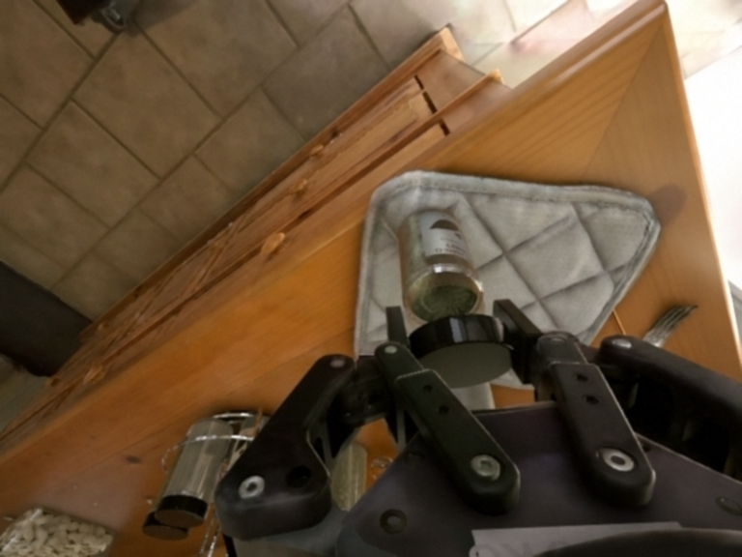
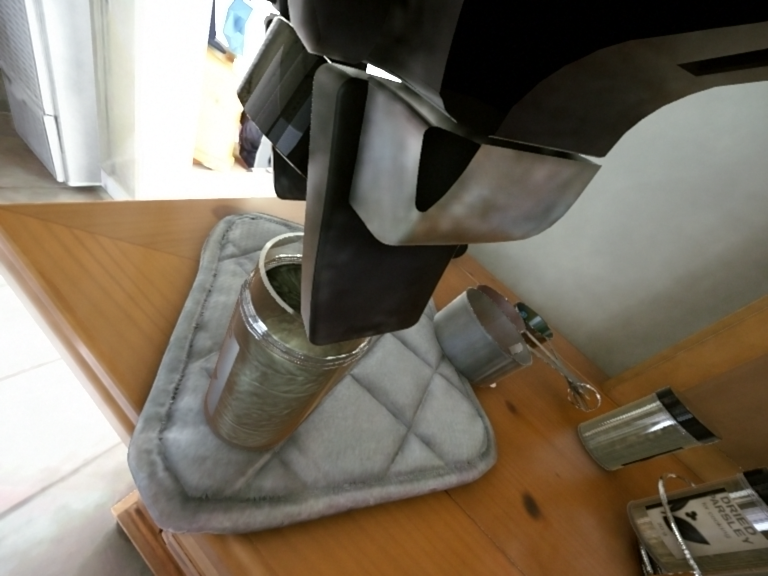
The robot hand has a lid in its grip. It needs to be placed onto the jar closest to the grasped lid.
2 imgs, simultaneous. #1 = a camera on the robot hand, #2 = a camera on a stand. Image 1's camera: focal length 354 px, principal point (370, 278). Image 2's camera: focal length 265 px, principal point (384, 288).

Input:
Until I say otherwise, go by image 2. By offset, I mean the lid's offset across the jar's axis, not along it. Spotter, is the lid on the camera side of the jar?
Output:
Yes

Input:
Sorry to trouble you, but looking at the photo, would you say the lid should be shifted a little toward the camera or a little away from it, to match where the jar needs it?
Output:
away

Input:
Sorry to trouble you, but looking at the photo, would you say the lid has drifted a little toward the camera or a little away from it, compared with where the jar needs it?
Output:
toward

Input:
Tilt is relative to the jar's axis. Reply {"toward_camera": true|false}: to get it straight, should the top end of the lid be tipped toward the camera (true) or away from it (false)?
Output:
{"toward_camera": true}

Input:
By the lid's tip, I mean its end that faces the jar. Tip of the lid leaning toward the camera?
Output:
Yes

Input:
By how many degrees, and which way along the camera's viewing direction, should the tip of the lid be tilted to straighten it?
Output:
11° away from the camera

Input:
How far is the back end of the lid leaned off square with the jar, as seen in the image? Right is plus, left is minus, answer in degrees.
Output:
11°

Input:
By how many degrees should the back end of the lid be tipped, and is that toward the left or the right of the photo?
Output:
11°, toward the left.

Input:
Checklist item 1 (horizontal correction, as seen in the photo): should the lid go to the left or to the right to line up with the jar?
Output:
Right
